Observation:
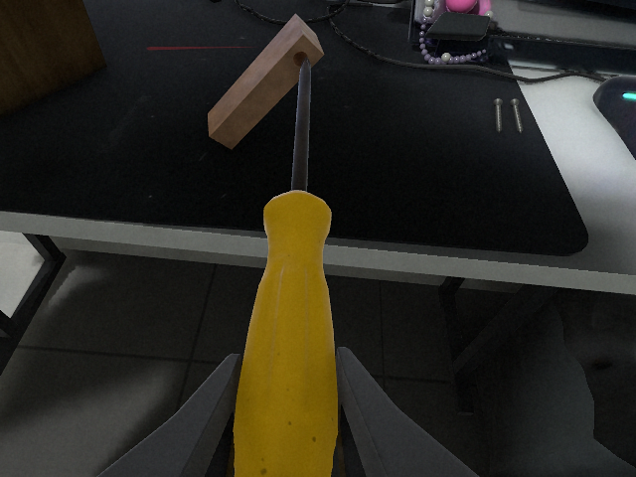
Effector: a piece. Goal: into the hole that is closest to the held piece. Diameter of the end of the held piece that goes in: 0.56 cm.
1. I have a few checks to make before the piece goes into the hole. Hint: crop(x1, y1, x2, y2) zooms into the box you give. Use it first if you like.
crop(260, 10, 360, 110)
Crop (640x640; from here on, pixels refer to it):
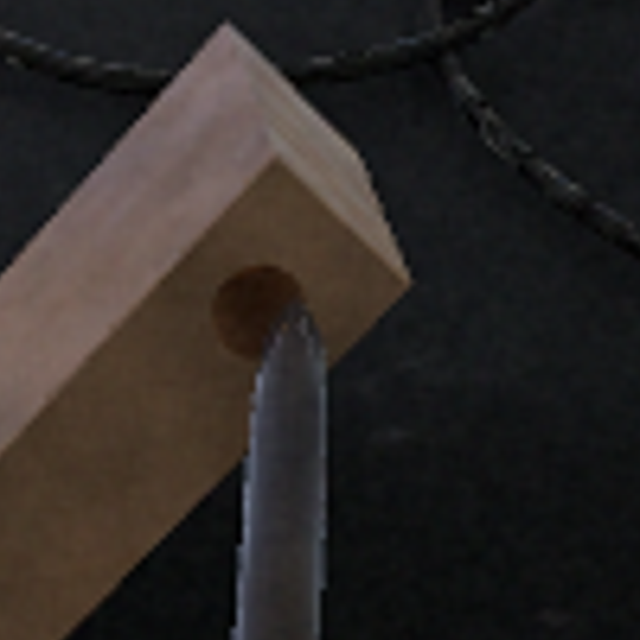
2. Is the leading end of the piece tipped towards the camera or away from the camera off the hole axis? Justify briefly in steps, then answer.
Leading end at (295, 304)
30 mm back along its center line: (283, 500)
If it were straight, that would be at (365, 499)
The difference has a component of 24.1 px towards the camera
At about 11.39 px/mm, that's 24.1 / 11.39 = 2.1 mm
Its tail end leans asin(2.1 / 30) = 4° that way, so its leading end points away from the camera
Final answer: Away
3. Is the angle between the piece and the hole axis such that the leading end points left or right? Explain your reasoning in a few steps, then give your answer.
Leading end at (295, 304)
30 mm back along its center line: (283, 500)
If it were straight, that would be at (365, 499)
The difference has a component of 77.5 px left
At about 13.01 px/mm, that's 77.5 / 13.01 = 6.0 mm
Its tail end leans asin(6.0 / 30) = 12° that way, so its leading end points right
Final answer: Right
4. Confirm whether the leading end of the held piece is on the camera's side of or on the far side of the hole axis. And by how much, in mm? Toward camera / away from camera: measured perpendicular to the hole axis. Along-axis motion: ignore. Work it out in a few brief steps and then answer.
Leading end at (295, 304), hole at (259, 312)
Gap along the axis ≈ 2.4 mm
Pushed straight in, it lands at (290, 290)
Its miss has a component of 9.2 px towards the camera
Scale that way ≈ 11.09 px/mm
Offset = 9.2 / 11.09 = 0.8 mm
Final answer: 0.8 mm to the camera's side
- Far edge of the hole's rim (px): (274, 355)
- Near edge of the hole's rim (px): (243, 268)
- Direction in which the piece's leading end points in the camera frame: [0.01, -0.79, 0.61]
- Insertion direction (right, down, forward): [-0.20, -0.78, 0.59]
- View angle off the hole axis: 30 degrees
